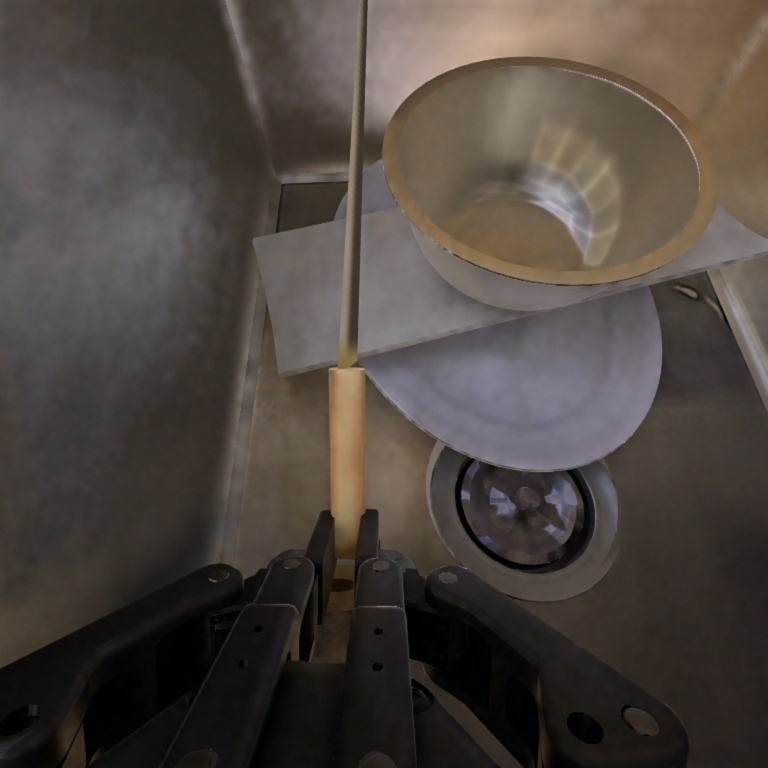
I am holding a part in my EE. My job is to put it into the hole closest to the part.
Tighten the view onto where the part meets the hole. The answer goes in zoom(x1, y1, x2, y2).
zoom(230, 410, 460, 640)
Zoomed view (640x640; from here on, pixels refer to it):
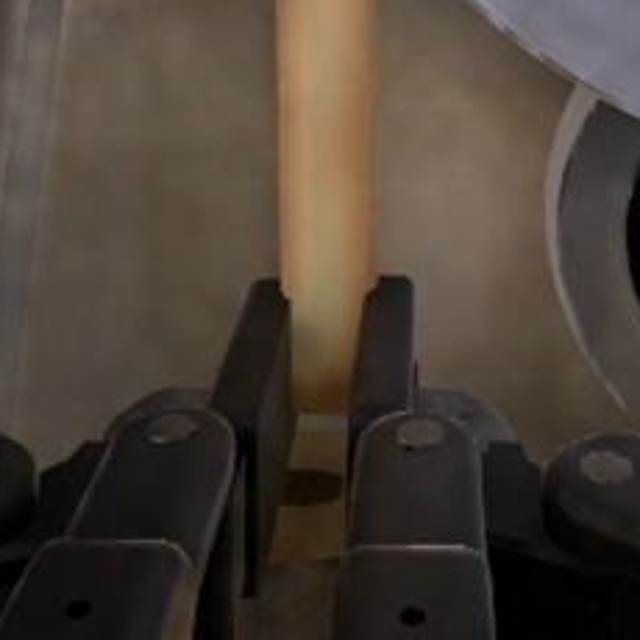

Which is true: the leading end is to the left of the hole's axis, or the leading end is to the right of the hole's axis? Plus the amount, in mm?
Right, 5.3 mm

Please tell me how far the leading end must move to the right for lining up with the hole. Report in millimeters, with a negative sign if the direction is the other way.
-5.3

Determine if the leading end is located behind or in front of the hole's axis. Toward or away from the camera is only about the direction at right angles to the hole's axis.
Behind

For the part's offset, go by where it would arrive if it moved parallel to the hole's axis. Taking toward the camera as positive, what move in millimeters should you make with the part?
2.7 mm

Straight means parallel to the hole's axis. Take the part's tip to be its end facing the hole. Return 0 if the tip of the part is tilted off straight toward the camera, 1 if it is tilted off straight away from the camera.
1

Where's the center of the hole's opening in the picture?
(290, 486)

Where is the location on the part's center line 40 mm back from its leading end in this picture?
(334, 115)

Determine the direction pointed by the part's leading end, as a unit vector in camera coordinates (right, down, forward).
[-0.03, 0.99, 0.15]

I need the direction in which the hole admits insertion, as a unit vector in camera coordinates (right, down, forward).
[0.00, 1.00, -0.09]

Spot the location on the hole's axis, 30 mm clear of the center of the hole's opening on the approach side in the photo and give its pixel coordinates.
(292, 258)

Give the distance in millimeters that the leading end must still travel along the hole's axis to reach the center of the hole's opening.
10.8 mm

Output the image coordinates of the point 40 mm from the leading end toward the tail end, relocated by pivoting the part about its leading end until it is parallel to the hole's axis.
(332, 102)

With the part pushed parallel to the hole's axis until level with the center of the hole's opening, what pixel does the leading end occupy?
(329, 477)

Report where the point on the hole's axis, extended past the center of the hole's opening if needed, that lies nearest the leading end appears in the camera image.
(291, 403)
